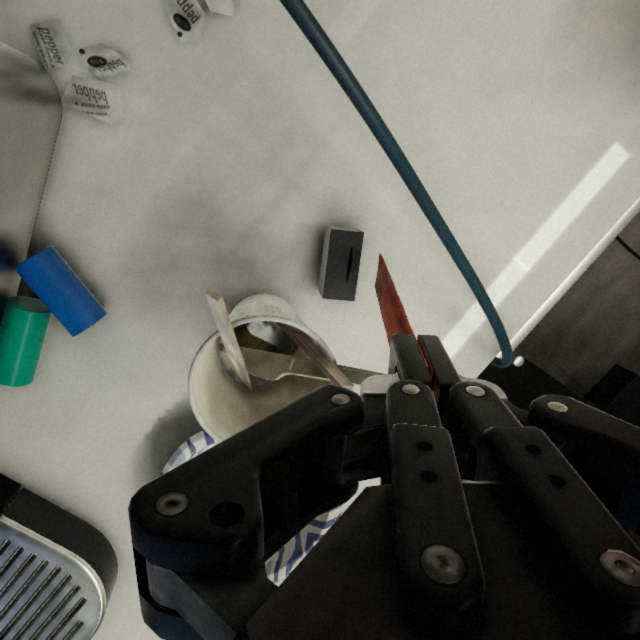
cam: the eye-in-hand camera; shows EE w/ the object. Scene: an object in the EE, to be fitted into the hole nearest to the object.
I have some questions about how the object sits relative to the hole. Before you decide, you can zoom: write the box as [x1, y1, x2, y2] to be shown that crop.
[340, 220, 460, 340]
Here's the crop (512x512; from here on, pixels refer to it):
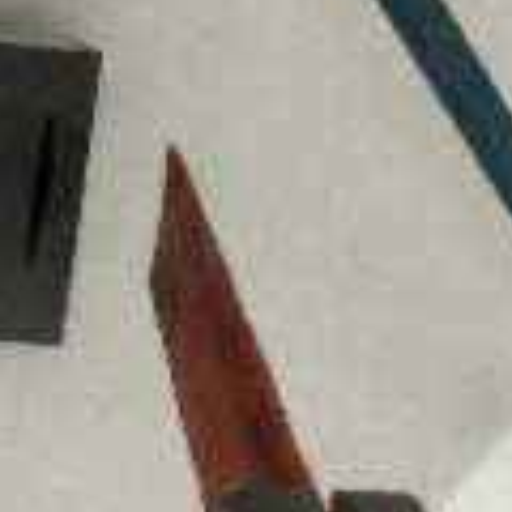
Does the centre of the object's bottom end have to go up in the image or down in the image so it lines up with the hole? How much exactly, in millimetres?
up, 3.3 mm
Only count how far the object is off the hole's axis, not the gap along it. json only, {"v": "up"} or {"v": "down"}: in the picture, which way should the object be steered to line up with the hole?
{"v": "up"}
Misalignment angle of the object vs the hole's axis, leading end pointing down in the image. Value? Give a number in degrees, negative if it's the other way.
1
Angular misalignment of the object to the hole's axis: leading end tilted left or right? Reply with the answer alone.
right
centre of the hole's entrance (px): [41, 193]
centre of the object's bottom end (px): [160, 212]
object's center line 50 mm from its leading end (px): [179, 271]
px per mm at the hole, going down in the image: 5.8
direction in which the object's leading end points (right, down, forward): [0.06, -0.27, 0.96]
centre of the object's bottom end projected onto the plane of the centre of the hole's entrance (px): [156, 209]
